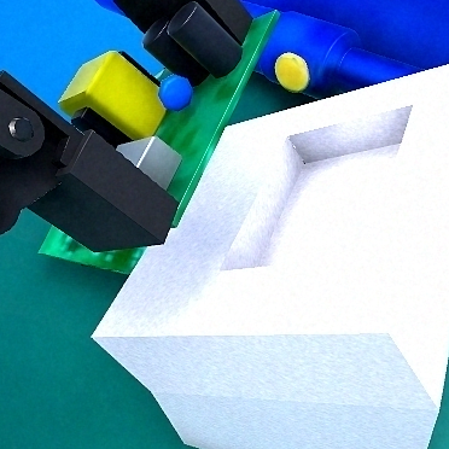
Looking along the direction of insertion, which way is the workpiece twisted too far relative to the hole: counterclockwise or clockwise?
clockwise
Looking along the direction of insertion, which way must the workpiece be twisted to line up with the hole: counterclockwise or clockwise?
counterclockwise
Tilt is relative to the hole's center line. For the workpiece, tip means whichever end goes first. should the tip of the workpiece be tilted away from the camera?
no
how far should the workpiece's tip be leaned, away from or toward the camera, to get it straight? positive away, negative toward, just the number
-4°
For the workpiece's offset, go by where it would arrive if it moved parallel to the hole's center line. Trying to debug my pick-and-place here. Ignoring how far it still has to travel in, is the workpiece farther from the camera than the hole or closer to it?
Closer
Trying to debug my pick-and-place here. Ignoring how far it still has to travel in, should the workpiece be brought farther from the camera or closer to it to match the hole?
Farther
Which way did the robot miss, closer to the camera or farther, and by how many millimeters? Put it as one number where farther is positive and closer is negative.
-6 mm
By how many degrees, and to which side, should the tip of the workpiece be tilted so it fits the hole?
13° to the left
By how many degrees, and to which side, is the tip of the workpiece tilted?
13° to the right
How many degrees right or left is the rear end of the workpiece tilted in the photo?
13° left.
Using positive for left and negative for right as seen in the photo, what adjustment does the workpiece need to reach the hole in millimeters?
-18 mm
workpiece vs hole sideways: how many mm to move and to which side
18 mm, right
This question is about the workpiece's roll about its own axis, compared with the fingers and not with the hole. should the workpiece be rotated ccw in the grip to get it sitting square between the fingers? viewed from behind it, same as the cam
yes
